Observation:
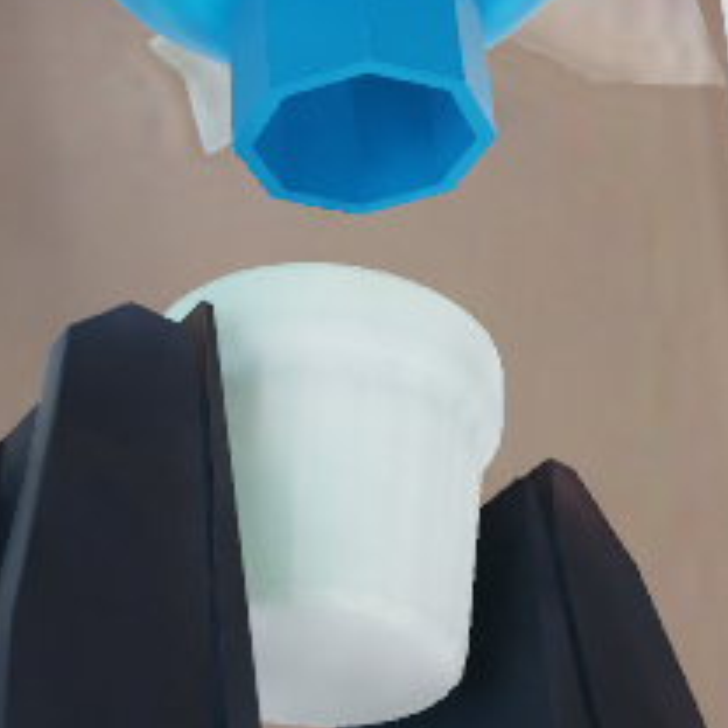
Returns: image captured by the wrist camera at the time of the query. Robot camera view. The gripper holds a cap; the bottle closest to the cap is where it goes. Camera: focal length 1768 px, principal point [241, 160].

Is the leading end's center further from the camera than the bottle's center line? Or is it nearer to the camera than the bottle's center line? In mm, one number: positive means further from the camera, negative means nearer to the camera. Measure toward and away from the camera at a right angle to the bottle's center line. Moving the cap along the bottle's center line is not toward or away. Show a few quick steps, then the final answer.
Leading end at [323, 361], bottle at [364, 142]
Gap along the axis ≈ 18.3 mm
Pushed straight on, it lands at [310, 157]
Its miss has a component of 11.6 px further from the camera
Scale that way ≈ 7.36 px/mm
Offset = 11.6 / 7.36 = 1.6 mm
Answer: 1.6
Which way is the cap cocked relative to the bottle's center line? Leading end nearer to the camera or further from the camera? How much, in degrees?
5 deg further
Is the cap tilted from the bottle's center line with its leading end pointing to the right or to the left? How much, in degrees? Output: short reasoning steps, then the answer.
Leading end at [323, 361]
20 mm back along its center line: [309, 616]
If it were straight, that would be at [340, 625]
The difference has a component of 29.2 px to the left
At about 15.06 px/mm, that's 29.2 / 15.06 = 1.9 mm
Its tail end leans asin(1.9 / 20) = 5° that way, so its leading end points to the right
Answer: 5 deg right
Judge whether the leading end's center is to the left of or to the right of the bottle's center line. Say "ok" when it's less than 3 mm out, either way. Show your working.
Leading end at [323, 361], bottle at [364, 142]
Gap along the axis ≈ 18.3 mm
Pushed straight on, it lands at [310, 157]
Its miss has a component of 54.9 px to the left
Scale that way ≈ 12.72 px/mm
Offset = 54.9 / 12.72 = 4.3 mm
Answer: left
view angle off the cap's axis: 57 deg
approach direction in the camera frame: [-0.03, -0.82, 0.58]
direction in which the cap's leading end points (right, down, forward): [0.08, -0.77, 0.63]
